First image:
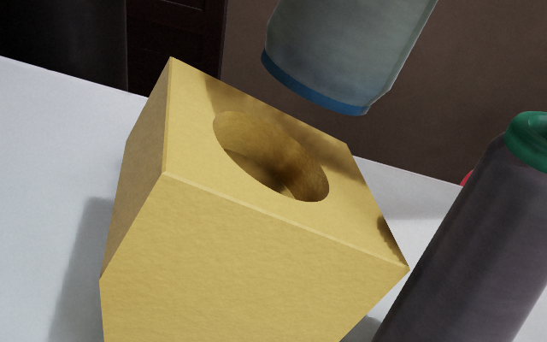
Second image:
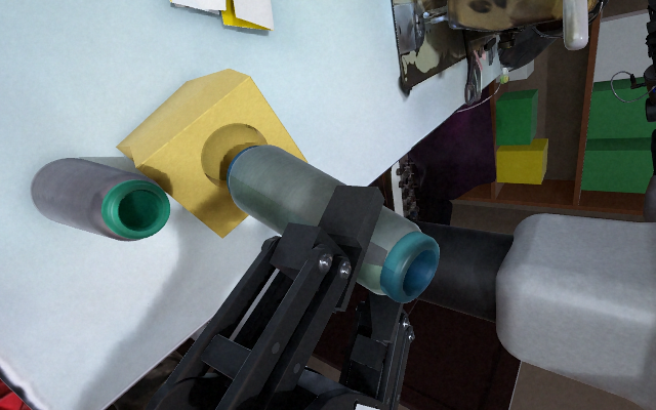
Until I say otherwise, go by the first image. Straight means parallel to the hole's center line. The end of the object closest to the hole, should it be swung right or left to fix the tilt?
It should be swung left.

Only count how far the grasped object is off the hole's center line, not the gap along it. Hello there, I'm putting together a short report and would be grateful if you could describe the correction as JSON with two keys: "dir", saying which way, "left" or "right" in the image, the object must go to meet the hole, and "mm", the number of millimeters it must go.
{"dir": "right", "mm": 2.0}

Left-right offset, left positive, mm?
2.0 mm

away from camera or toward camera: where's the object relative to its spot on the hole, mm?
away from camera, 3.1 mm

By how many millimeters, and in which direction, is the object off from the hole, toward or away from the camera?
3.1 mm away from the camera

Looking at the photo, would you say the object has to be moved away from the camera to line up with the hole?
No

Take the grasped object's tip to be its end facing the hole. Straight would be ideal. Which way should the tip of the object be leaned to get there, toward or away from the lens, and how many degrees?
Toward the lens, 3°
